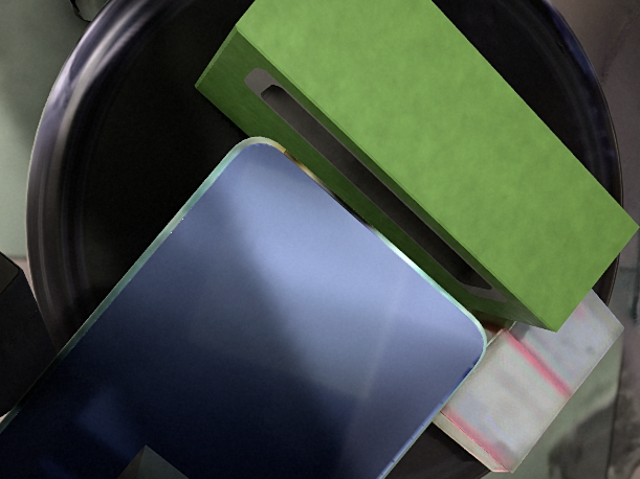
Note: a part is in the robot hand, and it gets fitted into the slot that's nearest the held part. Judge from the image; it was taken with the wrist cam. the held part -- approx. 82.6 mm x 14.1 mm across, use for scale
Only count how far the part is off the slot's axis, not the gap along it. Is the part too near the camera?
Yes
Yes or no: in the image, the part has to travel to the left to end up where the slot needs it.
Yes
